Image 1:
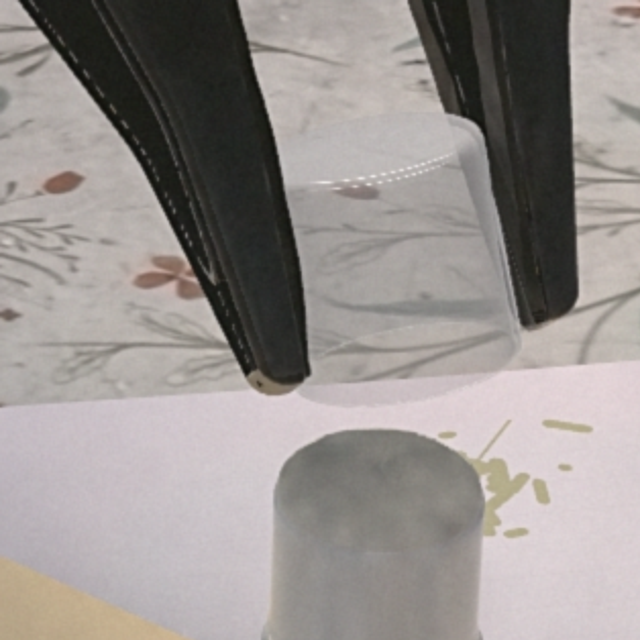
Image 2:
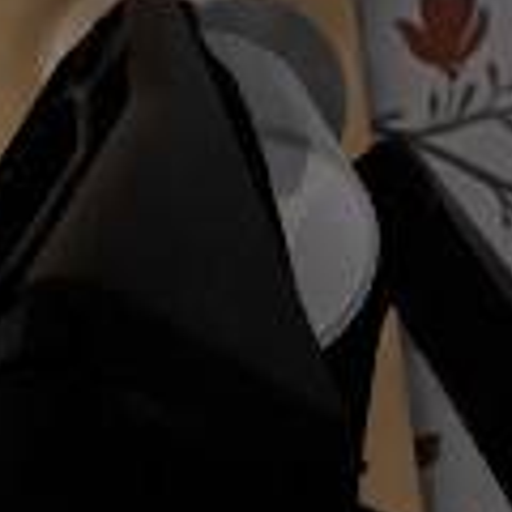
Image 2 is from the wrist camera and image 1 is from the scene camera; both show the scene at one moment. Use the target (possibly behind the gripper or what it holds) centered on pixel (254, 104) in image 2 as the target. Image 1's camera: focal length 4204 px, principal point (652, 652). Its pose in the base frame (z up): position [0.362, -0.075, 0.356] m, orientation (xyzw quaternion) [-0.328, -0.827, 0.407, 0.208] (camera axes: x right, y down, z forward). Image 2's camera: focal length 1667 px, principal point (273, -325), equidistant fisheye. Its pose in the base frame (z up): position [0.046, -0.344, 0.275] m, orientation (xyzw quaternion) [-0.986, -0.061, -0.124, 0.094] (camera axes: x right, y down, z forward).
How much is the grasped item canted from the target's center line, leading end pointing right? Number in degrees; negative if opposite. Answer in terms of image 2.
1

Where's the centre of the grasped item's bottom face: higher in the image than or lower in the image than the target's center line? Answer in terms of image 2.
lower

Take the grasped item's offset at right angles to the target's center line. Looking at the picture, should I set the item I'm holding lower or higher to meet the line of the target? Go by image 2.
higher

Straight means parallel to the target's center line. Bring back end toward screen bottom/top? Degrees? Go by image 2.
Toward screen top, 18°
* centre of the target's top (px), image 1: (381, 467)
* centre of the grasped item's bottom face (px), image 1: (407, 364)
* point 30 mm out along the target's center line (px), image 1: (392, 230)
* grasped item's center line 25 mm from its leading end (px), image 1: (367, 149)
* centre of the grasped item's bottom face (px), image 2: (192, 150)
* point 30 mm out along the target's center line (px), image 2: (336, 129)
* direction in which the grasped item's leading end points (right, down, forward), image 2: [-0.22, -0.14, 0.97]
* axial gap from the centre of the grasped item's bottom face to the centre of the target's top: 7.9 mm
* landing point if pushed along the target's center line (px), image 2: (177, 142)
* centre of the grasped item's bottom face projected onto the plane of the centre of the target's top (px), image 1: (404, 423)
